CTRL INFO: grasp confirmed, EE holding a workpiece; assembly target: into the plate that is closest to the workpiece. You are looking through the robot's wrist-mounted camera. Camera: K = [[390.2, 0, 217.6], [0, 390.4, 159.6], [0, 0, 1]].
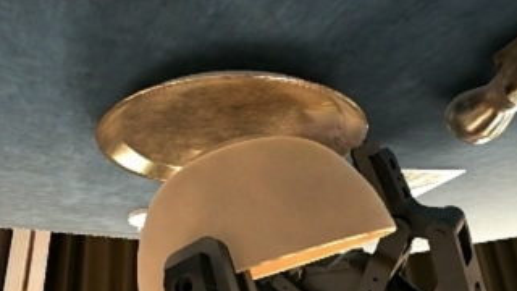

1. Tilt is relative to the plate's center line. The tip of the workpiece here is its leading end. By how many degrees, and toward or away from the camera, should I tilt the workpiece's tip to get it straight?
2 degrees, away from the camera.

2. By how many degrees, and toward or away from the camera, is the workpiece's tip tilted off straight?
2 degrees, toward the camera.

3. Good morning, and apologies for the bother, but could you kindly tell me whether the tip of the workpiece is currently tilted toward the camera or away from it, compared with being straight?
Toward

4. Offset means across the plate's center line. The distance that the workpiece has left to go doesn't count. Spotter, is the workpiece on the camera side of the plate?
Yes

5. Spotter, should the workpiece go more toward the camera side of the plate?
No

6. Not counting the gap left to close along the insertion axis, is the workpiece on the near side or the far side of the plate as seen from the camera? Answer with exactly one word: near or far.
near

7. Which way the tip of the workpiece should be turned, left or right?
It should be turned to the right.

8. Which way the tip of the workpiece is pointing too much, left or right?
It points too much to the left.

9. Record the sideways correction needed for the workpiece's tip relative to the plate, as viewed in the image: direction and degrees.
Right, 15°
